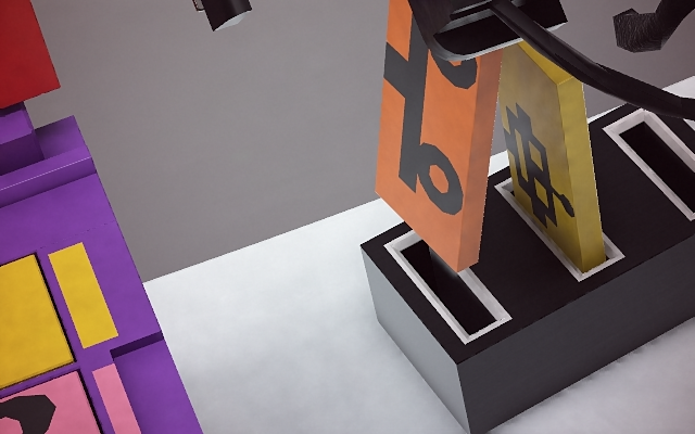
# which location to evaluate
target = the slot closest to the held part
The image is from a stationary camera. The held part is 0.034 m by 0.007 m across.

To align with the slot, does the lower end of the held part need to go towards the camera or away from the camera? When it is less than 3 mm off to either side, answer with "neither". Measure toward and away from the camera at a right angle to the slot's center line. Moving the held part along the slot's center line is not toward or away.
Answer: neither
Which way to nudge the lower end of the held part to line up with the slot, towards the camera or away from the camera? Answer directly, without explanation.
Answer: away
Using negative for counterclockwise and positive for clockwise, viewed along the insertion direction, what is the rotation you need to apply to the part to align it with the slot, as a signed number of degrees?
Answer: +7°
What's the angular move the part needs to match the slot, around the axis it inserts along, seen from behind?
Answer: 7 degrees clockwise
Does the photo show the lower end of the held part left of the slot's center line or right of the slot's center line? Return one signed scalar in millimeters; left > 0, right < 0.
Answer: 2.4
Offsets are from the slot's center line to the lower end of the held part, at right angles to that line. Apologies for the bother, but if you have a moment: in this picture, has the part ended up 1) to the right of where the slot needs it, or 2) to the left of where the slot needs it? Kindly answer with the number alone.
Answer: 2
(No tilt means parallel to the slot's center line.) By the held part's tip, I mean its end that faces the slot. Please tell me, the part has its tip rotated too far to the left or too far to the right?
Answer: Too far to the left.
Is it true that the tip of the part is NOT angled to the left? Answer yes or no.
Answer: no
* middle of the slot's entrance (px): (446, 281)
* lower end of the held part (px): (425, 226)
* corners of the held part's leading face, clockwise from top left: (374, 191), (396, 180), (479, 262), (456, 274)
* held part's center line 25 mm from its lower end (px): (432, 156)
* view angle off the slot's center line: 41°
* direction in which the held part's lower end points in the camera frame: [-0.04, 0.69, 0.72]
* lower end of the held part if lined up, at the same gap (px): (434, 221)
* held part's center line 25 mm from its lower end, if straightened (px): (411, 158)
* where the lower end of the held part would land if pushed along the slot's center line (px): (438, 286)
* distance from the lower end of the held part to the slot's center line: 2.7 mm
